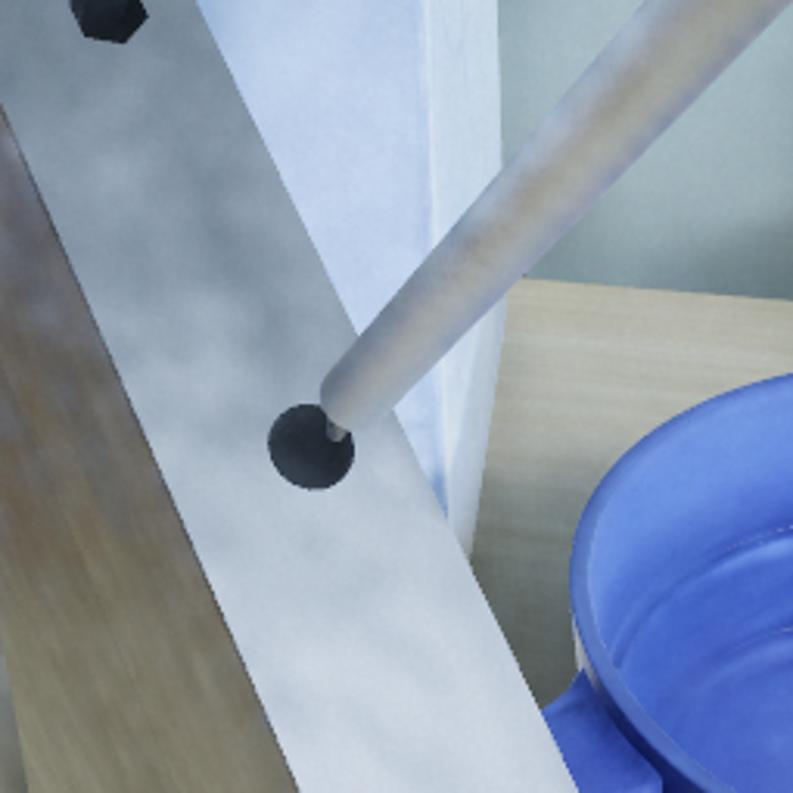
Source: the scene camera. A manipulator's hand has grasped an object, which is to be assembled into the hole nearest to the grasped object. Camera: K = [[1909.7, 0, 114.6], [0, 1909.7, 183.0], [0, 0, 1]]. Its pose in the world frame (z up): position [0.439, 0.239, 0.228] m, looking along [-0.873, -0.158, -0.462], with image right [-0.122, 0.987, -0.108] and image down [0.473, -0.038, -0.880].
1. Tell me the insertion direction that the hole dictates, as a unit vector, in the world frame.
[-0.58, -0.30, -0.76]
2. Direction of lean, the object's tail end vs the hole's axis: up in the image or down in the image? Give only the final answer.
up
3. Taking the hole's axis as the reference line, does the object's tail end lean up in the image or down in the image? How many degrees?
up, 2°
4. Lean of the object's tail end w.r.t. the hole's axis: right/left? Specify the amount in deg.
right, 3°
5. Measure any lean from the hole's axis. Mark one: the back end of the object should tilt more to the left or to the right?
left
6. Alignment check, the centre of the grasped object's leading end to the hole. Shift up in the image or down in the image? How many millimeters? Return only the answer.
0 mm
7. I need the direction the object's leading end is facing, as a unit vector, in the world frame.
[-0.54, -0.35, -0.77]
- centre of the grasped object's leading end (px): x=333, y=418
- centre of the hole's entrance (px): x=311, y=446
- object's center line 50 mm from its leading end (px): x=562, y=169
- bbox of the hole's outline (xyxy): [267, 404, 354, 490]
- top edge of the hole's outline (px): x=309, y=403
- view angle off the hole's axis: 21°
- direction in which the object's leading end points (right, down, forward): [-0.19, 0.43, 0.88]
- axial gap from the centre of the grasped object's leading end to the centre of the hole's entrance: 8 mm
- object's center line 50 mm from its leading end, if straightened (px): x=527, y=190
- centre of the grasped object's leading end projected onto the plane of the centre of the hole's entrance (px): x=311, y=445
